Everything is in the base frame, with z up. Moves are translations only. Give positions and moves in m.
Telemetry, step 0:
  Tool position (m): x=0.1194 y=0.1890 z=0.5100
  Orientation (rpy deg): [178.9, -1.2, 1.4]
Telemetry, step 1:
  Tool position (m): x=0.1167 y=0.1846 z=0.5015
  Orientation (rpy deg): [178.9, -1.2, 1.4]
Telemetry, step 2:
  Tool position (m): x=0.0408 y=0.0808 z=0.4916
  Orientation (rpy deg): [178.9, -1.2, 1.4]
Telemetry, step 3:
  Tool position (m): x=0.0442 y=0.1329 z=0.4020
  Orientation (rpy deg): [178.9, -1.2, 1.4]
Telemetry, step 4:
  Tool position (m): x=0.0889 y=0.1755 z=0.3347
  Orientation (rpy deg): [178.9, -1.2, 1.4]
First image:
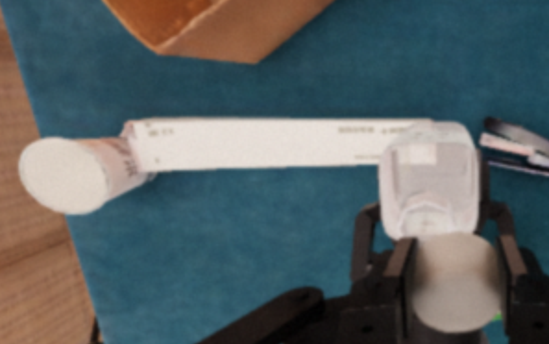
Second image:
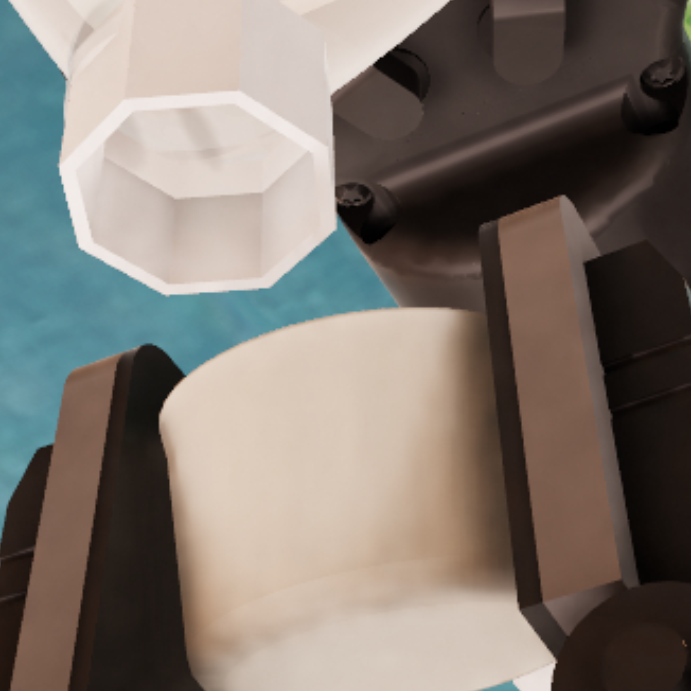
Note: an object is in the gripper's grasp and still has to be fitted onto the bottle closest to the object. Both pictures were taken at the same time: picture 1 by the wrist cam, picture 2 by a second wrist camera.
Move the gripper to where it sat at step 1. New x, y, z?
x=0.1167 y=0.1846 z=0.5015
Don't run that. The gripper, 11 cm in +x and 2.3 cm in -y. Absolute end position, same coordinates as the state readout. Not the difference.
x=0.1989 y=0.1525 z=0.3347
